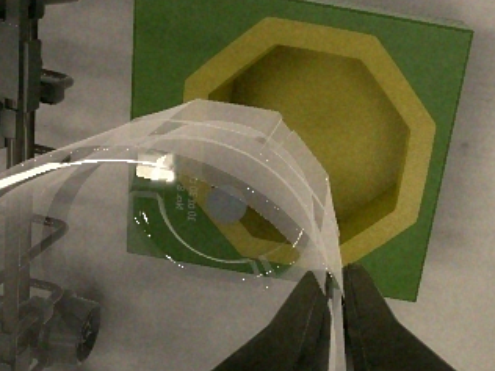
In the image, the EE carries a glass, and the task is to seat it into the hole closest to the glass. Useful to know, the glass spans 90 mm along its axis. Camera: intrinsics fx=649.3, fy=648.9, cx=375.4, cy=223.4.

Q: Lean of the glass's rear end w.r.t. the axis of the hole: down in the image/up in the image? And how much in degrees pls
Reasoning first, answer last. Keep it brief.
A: Leading end at (230, 197)
50 mm back along its center line: (191, 264)
If it were straight, that would be at (178, 259)
The difference has a component of 4.1 px down in the image
At about 3.62 px/mm, that's 4.1 / 3.62 = 1.1 mm
Its rear end leans asin(1.1 / 50) = 1° that way, so its leading end points up in the image
Final answer: 1° down

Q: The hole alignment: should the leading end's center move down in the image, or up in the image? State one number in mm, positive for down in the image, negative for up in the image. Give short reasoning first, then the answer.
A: Leading end at (230, 197), hole at (304, 153)
Gap along the axis ≈ 16.6 mm
Pushed straight in, it lands at (242, 182)
Its miss has a component of 30.0 px down in the image
Scale that way ≈ 2.8 px/mm
Offset = 30.0 / 2.8 = 10.7 mm
Final answer: -10.7

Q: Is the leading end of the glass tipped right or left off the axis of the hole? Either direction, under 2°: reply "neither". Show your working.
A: Leading end at (230, 197)
50 mm back along its center line: (191, 264)
If it were straight, that would be at (178, 259)
The difference has a component of 12.0 px right
At about 3.88 px/mm, that's 12.0 / 3.88 = 3.1 mm
Its rear end leans asin(3.1 / 50) = 4° that way, so its leading end points left
Final answer: left
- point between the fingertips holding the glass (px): (334, 257)
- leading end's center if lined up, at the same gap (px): (296, 166)
